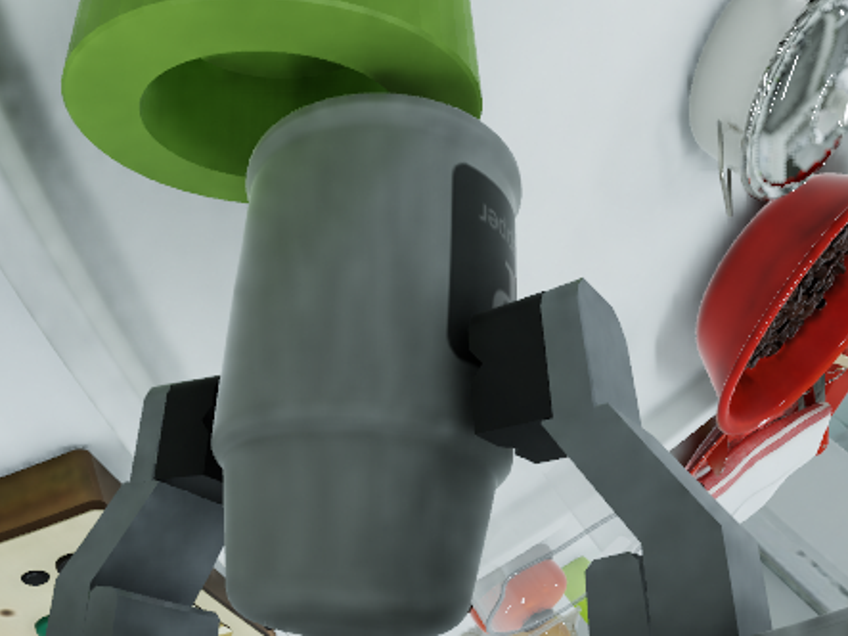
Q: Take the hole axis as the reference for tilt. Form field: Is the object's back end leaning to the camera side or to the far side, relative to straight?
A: The back end leans 16° to the camera side.
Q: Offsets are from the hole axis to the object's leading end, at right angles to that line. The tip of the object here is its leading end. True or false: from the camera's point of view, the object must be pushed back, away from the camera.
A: True
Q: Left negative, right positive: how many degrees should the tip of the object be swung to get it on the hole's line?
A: -6°
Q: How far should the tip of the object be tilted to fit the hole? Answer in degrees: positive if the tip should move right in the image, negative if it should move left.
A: -6°
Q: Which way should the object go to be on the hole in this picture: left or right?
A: left
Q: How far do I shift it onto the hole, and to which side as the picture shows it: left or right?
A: 19.6 mm to the left
